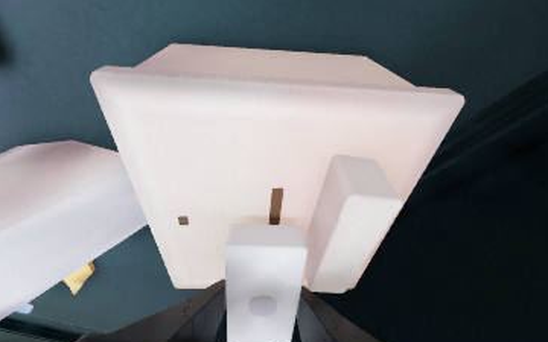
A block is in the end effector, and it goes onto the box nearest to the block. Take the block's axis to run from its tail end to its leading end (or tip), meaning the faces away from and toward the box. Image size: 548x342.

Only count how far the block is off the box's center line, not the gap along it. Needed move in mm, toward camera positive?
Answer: 26 mm
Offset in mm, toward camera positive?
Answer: -26 mm
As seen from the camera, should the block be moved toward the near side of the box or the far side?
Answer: near
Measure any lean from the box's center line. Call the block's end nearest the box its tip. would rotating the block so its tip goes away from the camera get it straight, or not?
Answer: no
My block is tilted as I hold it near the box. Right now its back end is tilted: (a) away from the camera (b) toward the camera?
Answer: b
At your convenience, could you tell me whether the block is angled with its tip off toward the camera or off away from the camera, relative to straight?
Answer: Away
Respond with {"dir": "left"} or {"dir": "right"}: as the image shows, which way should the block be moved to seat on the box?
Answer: {"dir": "right"}
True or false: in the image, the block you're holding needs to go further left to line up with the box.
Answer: False
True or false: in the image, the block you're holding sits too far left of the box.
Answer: True
